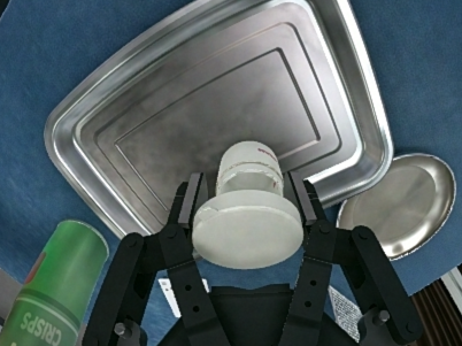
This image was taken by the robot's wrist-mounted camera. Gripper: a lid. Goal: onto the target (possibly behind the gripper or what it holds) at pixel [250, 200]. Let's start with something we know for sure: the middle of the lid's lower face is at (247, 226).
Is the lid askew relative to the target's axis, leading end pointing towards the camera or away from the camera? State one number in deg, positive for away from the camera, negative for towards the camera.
-13
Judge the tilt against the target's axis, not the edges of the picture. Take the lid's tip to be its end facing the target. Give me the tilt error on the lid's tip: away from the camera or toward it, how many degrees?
Toward the camera, 13°
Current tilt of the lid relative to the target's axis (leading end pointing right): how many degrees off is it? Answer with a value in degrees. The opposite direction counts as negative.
0
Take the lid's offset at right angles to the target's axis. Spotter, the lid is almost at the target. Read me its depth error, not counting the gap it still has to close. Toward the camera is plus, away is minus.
+14.2 mm
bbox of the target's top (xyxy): [216, 169, 285, 226]
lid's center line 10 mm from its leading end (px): (248, 243)
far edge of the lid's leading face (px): (249, 253)
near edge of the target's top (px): (249, 169)
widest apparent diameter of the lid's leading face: 107 px
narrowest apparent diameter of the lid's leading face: 64 px
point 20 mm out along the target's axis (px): (251, 219)
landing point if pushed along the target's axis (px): (245, 181)
